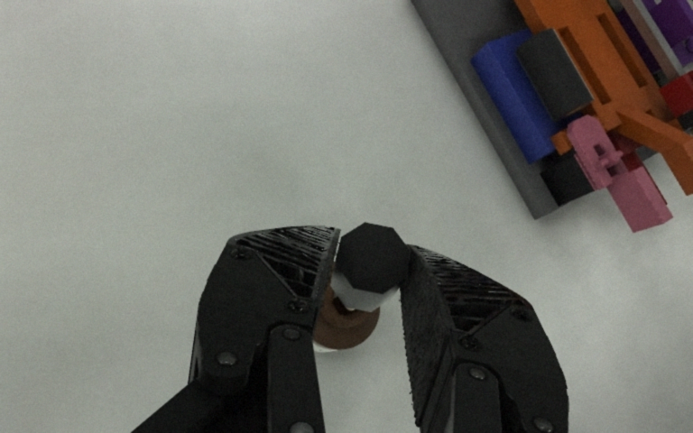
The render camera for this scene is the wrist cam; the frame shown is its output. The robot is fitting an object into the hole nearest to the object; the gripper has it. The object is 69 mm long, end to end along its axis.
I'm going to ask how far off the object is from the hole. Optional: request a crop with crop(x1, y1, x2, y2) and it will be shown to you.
crop(310, 260, 410, 360)
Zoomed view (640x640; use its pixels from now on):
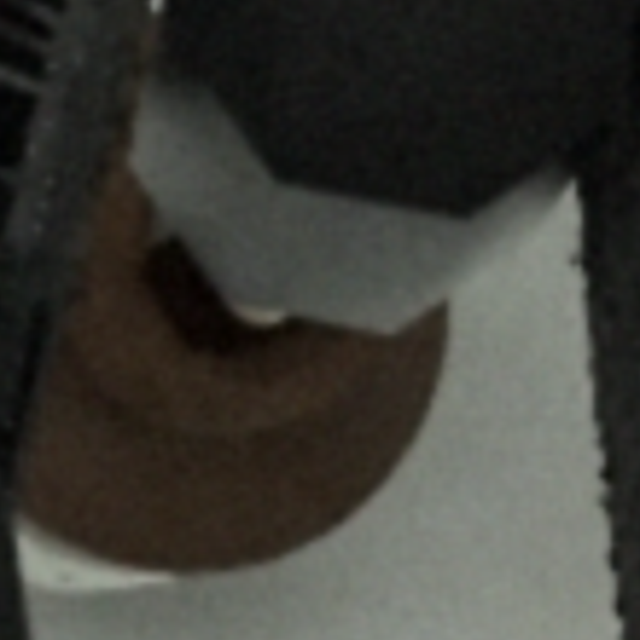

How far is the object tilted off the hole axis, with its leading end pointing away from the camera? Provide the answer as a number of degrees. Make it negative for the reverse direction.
9

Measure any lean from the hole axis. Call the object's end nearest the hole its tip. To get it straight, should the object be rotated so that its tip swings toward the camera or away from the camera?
Toward the camera

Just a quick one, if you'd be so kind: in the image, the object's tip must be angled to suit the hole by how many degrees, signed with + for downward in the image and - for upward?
-10°

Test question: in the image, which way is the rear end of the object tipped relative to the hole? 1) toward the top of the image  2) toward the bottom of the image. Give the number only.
1

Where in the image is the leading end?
[258, 296]

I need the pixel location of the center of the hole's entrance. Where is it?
[247, 259]

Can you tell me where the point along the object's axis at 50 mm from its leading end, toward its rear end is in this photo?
[355, 93]

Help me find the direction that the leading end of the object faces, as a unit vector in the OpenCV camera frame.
[-0.10, 0.37, 0.92]

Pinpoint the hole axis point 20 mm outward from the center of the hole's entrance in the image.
[347, 217]

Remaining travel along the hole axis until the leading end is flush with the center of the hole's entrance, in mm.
1 mm

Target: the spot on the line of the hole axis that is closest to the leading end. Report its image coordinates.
[251, 257]

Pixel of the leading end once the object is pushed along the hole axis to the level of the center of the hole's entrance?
[254, 298]

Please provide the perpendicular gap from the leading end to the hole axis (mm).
3 mm
